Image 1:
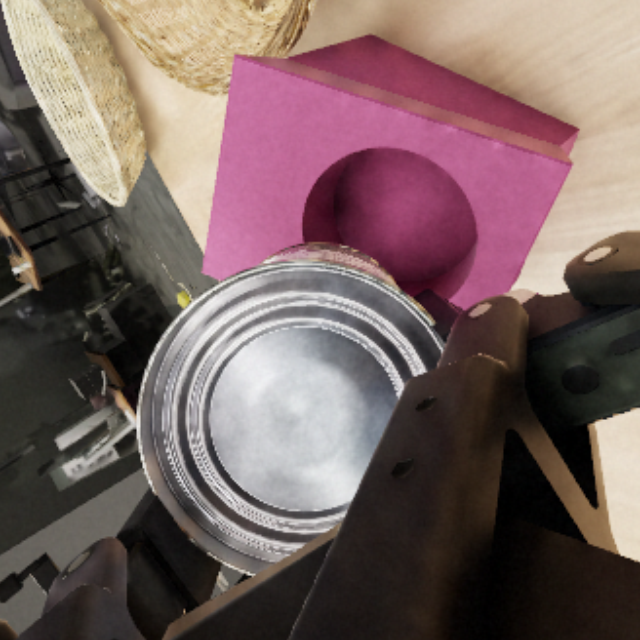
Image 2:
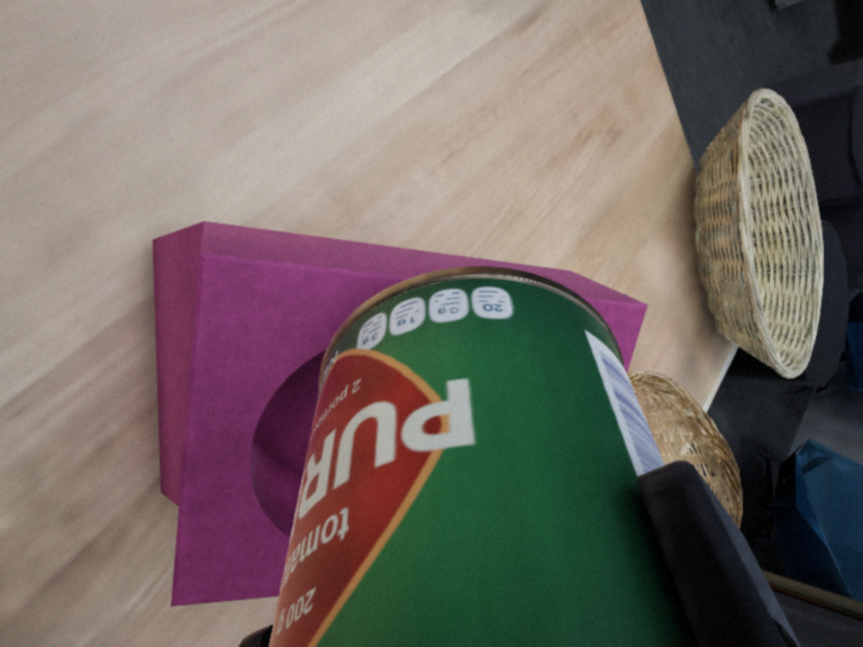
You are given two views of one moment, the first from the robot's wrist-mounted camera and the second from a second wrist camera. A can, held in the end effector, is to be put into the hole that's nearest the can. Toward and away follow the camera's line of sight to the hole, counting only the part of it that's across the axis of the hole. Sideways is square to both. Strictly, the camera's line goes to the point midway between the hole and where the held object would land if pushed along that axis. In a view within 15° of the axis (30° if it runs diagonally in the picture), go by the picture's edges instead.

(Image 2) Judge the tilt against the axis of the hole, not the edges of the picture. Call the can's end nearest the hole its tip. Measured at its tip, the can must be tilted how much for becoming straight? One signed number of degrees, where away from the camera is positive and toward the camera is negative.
+8°
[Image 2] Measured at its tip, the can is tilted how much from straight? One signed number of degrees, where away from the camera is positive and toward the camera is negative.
-8°
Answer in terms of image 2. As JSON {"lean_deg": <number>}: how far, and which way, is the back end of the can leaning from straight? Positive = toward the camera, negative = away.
{"lean_deg": -8}
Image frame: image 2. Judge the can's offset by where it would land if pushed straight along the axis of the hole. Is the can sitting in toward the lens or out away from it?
in
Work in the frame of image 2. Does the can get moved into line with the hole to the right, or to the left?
left
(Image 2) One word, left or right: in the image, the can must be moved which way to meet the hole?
left
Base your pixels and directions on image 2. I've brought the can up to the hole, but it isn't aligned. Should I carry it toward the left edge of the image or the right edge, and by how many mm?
The left edge, 26.4 mm
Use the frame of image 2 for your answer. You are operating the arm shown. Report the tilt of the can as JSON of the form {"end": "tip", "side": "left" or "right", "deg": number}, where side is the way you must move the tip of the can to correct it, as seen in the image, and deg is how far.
{"end": "tip", "side": "left", "deg": 24}
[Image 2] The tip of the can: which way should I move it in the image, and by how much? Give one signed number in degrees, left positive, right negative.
24°
